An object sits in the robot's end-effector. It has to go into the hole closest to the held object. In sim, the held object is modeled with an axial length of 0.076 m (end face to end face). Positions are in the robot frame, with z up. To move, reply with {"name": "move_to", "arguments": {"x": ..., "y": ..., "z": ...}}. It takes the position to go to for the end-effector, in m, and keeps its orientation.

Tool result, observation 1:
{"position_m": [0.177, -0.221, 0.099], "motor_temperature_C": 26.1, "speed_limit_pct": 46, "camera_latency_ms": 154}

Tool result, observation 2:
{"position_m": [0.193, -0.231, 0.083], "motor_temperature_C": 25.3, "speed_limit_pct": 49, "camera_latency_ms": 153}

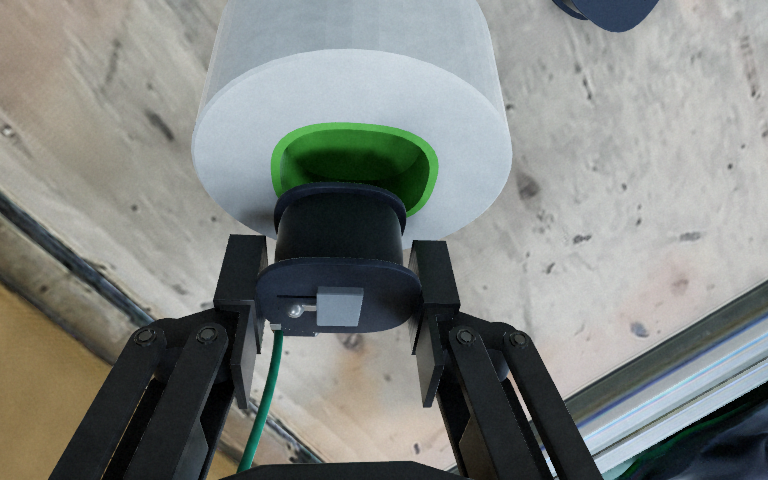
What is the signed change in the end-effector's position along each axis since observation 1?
[0.016, -0.010, -0.016]
